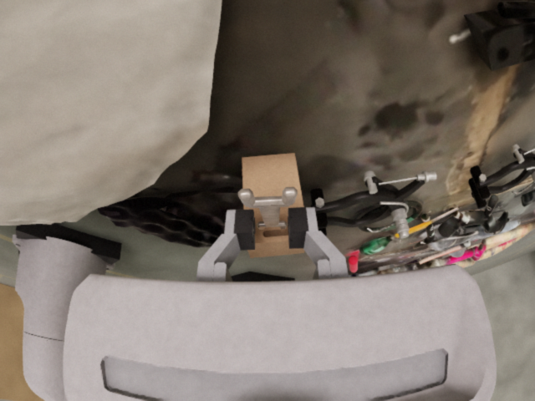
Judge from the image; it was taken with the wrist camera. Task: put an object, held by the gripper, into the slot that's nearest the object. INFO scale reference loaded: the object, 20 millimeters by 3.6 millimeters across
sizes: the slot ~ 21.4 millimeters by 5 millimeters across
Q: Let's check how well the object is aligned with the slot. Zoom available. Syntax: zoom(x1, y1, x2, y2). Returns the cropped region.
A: zoom(200, 140, 310, 250)
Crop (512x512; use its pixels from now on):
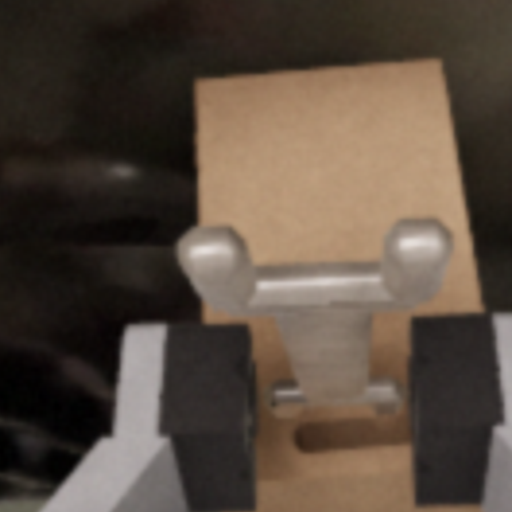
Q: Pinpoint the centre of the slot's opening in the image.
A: (363, 432)
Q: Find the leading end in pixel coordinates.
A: (336, 405)
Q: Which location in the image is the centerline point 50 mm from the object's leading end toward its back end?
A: (329, 353)
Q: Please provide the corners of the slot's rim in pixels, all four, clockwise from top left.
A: (291, 423), (432, 410), (435, 441), (294, 454)
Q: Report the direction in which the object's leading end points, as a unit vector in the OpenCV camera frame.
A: [0.03, 0.21, 0.98]
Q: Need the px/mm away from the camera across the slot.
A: 6.2
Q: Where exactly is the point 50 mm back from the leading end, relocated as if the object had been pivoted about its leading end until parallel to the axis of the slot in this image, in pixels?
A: (327, 241)
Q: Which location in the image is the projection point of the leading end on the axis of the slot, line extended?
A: (363, 430)
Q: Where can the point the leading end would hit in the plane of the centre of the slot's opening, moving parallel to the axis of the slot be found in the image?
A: (336, 407)
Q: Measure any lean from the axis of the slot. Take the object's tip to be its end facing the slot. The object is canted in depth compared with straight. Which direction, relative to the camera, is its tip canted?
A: Away from the camera
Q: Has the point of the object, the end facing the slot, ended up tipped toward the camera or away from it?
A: Away from it
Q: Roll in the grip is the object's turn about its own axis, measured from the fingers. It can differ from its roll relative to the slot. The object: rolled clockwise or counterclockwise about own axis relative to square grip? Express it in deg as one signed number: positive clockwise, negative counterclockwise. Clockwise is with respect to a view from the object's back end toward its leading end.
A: 0
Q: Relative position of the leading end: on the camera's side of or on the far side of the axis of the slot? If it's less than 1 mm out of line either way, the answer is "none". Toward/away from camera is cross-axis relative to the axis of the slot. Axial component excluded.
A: far side
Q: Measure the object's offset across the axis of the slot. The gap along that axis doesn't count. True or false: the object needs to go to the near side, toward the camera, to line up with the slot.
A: True
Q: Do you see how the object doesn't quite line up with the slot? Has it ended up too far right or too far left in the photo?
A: It's ended up too far left.
